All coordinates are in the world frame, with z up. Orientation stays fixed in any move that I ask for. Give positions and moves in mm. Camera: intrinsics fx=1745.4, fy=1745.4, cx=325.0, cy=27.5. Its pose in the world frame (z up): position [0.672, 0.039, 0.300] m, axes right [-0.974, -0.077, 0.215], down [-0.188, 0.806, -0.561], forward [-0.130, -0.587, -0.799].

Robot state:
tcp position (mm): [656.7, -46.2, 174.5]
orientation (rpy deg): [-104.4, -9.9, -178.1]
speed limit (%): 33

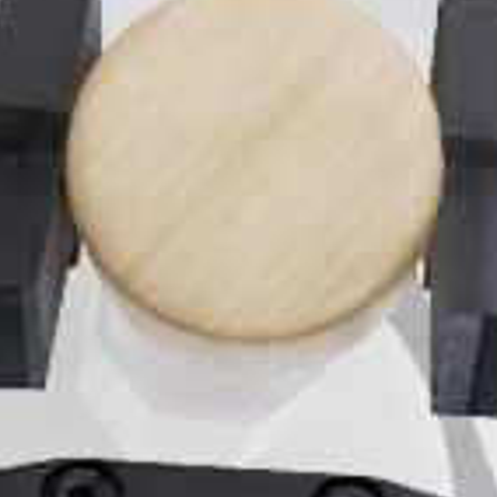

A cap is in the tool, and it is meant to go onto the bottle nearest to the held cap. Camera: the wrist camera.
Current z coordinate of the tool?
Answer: 174.5 mm
